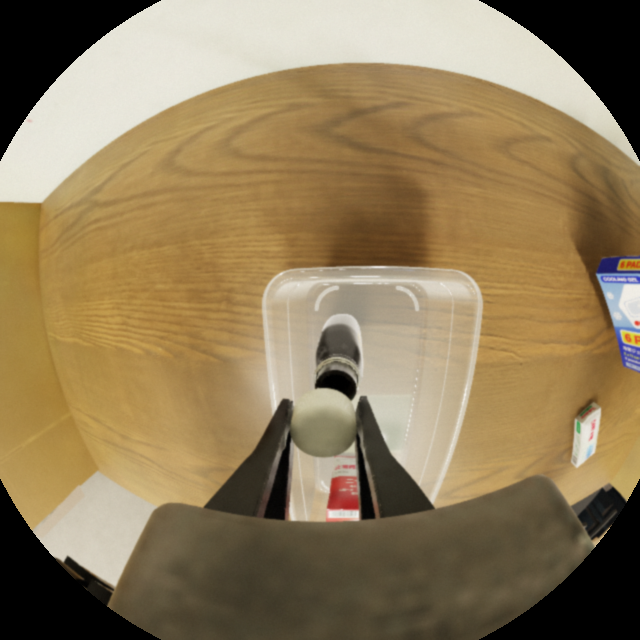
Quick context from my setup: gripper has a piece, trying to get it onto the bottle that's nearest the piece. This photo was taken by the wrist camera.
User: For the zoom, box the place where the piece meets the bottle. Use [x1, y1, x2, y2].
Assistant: [270, 350, 380, 460]
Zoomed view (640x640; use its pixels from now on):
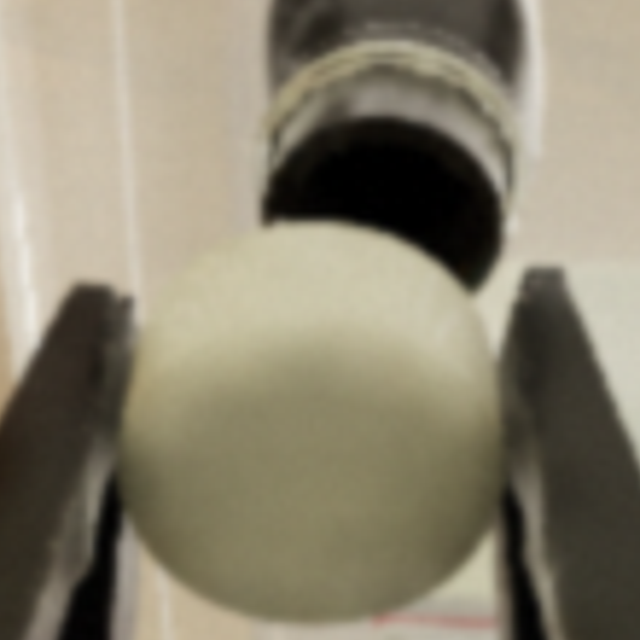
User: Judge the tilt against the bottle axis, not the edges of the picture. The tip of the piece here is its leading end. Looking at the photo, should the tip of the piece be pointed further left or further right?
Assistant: It should be pointed further right.
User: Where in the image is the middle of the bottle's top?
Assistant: (381, 230)
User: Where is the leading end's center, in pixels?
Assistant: (314, 379)
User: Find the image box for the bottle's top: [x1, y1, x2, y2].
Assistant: [258, 117, 505, 333]
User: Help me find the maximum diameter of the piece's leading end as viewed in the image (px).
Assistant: 359 px
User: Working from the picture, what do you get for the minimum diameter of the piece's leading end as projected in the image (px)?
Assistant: 296 px
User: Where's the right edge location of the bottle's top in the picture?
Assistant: (503, 251)
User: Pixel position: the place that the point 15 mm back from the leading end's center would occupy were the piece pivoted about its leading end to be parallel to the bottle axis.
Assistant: (289, 490)
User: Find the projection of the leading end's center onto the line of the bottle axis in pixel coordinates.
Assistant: (354, 381)
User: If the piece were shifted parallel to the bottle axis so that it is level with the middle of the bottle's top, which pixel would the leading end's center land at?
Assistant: (347, 228)
